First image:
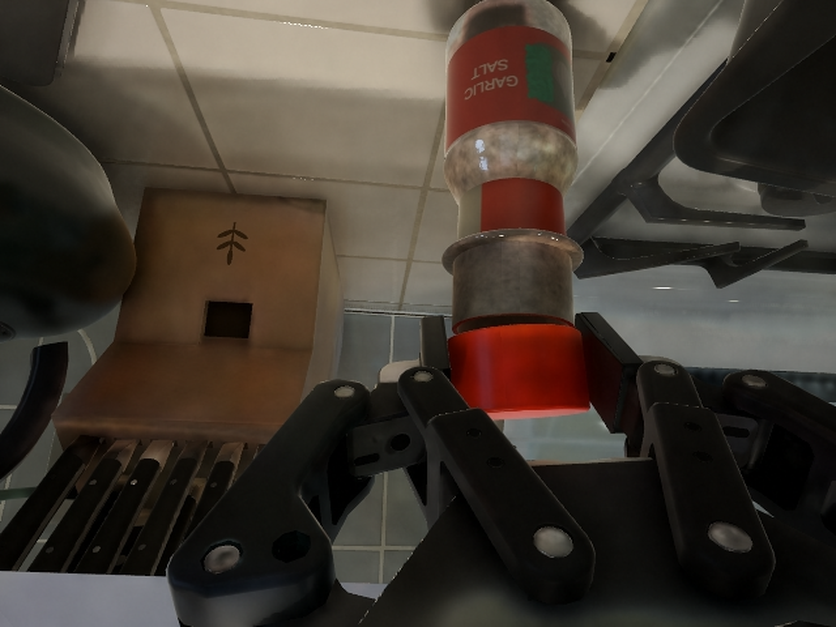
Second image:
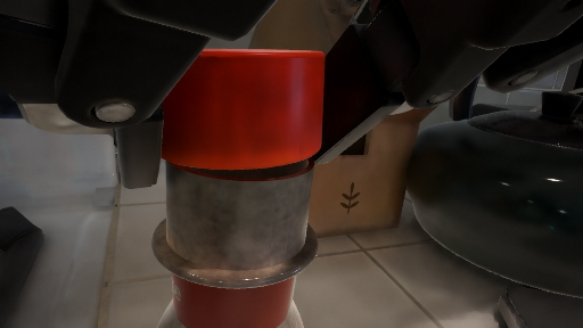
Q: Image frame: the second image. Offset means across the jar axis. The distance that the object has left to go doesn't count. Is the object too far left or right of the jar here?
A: left
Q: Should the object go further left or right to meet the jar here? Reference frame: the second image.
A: right
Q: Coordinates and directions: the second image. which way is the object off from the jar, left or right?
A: left
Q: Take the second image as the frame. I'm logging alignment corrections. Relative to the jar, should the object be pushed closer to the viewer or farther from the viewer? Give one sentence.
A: It should be pushed closer to the viewer.
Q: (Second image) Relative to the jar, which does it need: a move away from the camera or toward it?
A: toward
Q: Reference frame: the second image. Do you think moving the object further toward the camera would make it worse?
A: No
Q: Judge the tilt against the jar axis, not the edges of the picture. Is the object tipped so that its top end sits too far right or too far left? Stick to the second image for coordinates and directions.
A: left
